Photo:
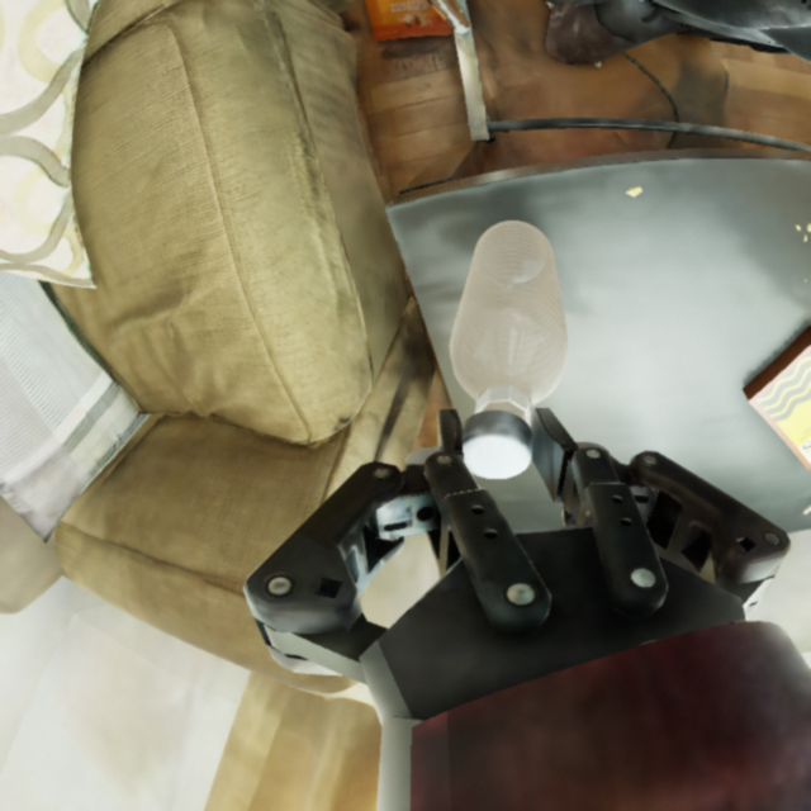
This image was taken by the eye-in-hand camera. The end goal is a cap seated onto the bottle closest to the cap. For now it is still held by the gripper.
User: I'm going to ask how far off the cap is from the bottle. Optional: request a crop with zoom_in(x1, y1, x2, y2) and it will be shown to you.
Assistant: zoom_in(450, 370, 580, 500)
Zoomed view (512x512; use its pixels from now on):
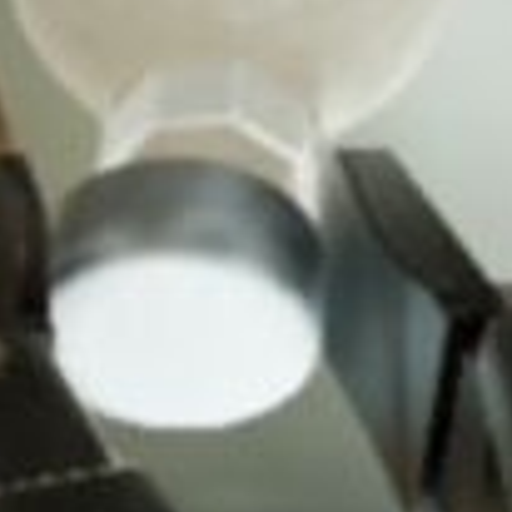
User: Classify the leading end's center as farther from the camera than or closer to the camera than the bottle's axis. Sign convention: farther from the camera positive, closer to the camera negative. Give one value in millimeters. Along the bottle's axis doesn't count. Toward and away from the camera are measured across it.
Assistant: 0.1
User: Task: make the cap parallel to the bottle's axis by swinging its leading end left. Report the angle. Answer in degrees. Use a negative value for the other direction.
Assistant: -0.4
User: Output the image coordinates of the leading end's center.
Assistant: [181, 253]
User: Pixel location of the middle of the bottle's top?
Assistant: [206, 196]
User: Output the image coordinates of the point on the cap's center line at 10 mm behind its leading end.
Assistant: [174, 327]
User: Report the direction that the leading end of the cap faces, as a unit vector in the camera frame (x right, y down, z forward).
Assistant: [0.21, -0.71, 0.68]
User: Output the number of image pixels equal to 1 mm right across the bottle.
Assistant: 9.0
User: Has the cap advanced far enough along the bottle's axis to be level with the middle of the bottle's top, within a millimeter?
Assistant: no
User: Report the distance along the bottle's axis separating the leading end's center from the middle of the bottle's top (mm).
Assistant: 9.0 mm
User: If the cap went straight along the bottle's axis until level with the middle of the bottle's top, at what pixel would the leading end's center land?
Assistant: [187, 195]
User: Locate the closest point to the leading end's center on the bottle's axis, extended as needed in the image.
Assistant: [201, 254]
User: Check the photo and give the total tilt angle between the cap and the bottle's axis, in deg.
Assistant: 4.0°
